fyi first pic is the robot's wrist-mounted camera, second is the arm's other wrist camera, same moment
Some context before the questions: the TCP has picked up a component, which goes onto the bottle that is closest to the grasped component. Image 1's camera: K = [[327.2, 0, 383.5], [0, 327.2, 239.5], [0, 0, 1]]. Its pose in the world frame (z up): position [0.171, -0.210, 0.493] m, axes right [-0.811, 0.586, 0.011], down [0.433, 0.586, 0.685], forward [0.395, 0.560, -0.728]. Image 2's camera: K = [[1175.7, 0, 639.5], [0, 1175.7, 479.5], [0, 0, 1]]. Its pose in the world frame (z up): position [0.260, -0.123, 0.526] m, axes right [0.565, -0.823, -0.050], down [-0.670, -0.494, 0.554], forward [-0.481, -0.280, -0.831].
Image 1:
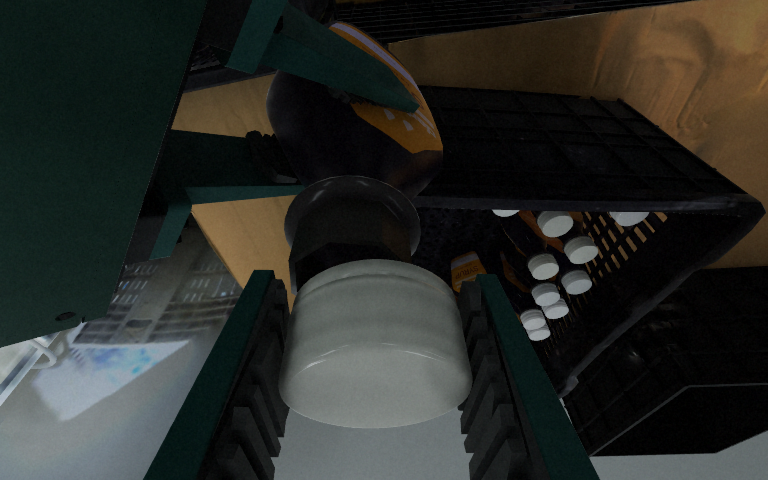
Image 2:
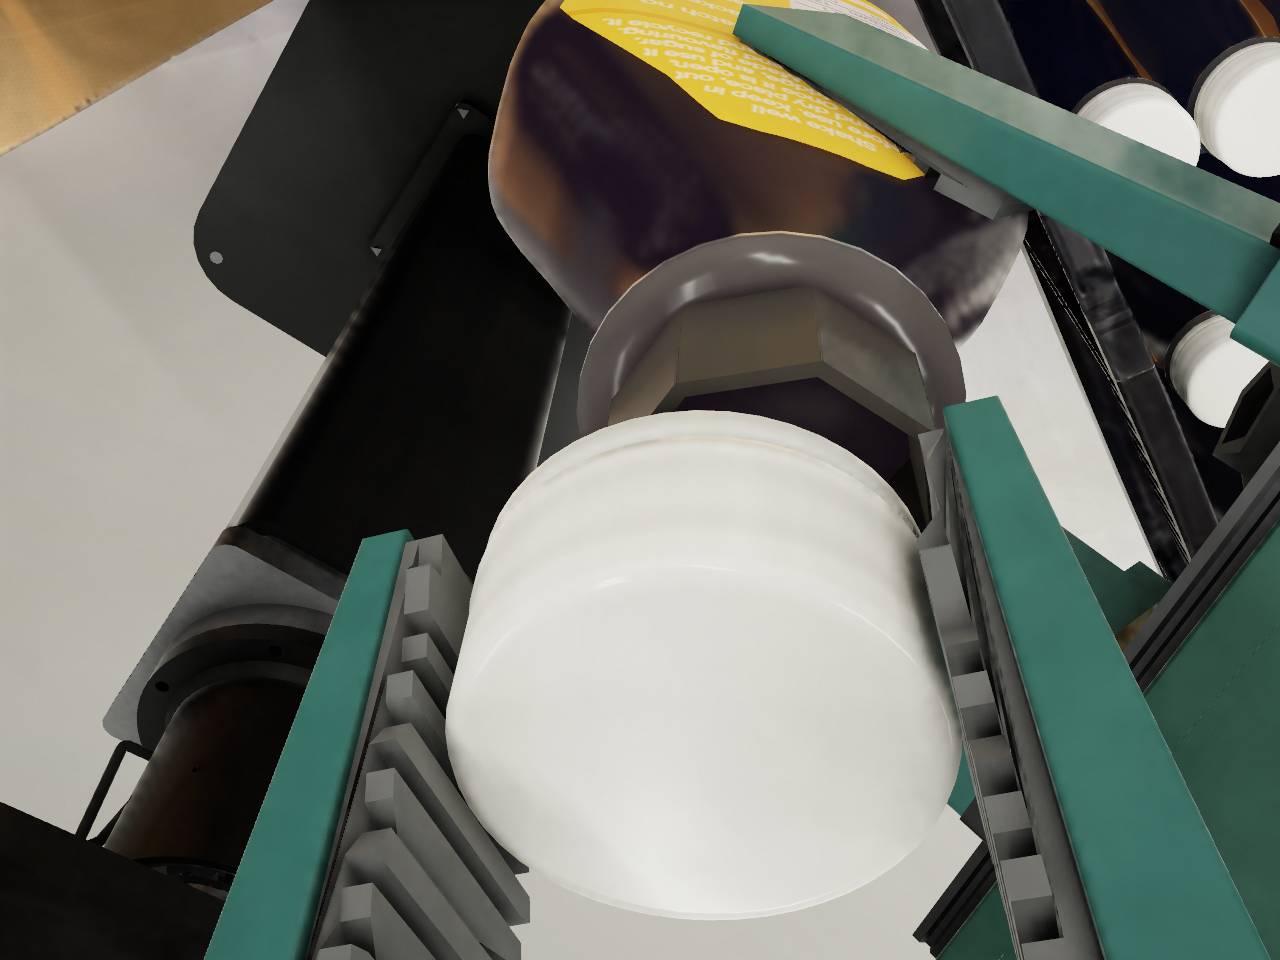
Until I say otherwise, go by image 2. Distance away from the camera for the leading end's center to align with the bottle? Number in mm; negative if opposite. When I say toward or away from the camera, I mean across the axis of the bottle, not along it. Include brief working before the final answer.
Image 2: leading end at [704, 596], bottle at [772, 518]
Image 1: leading end at [375, 313], bottle at [350, 282]
Let g be the gap along the axis, d the offset away from image 2's camera, and s the offset to the right in image 2
s ≈ -6.1 mm
In image 2 it looks 6.1 mm out along the axis: 0.58 g + 0.81 d + 0.04 s = 6.1
In image 1 it looks 6.7 mm out along the axis: 0.78 g - 0.62 d - 0.09 s = 6.7
Solving: g = 9.0 mm, d = 1.4 mm
Answer: -1.4
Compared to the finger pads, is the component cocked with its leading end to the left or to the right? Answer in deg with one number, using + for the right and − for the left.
1
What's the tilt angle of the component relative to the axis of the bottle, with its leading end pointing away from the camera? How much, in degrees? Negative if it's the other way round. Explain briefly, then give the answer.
If it were straight, the component would be seen about 39° from end-on
It's seen about 40° from end-on
Its back end leans 40 - 39 = 1° further from the camera, so its leading end points nearer to the camera
Answer: -1
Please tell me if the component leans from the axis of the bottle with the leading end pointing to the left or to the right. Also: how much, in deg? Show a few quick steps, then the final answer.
Leading end at [704, 596]
10 mm back along its center line: [702, 681]
If it were straight, that would be at [703, 680]
The difference has a component of 1.9 px to the left
At about 13.15 px/mm, that's 1.9 / 13.15 = 0.1 mm
Its back end leans asin(0.1 / 10) = 1° that way, so its leading end points to the right
Answer: 1° right
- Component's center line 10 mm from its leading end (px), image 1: [375, 354]
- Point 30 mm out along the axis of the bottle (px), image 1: [340, 411]
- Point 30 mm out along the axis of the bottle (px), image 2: [792, 778]
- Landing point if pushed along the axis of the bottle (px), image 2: [704, 533]
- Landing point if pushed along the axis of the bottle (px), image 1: [375, 283]
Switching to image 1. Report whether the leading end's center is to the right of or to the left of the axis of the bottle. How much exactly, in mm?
6.2 mm right
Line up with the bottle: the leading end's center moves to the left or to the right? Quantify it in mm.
6.2 mm left
